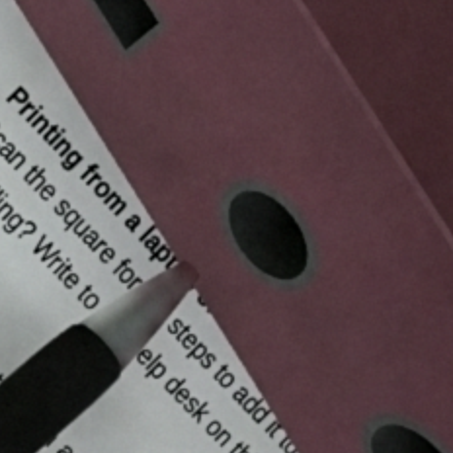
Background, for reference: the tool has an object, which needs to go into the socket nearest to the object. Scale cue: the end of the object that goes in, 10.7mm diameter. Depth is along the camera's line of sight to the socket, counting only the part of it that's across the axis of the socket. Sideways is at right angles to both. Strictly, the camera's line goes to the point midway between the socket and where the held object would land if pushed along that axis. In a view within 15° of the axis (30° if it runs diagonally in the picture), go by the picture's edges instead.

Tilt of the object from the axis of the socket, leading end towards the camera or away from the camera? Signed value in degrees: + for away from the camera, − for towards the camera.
-12
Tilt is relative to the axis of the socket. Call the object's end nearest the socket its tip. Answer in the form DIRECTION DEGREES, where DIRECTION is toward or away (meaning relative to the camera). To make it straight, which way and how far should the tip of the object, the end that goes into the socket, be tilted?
away 12
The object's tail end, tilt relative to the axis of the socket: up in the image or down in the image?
Down
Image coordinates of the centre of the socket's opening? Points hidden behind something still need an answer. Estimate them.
(267,235)
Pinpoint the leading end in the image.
(190,269)
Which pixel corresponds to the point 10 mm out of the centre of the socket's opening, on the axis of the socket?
(219,267)
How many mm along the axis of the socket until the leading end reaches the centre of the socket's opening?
15 mm
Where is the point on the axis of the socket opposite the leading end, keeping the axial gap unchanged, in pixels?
(197,282)
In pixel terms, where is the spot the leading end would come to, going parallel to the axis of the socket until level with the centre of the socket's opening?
(260,223)
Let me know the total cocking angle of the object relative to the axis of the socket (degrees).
13°
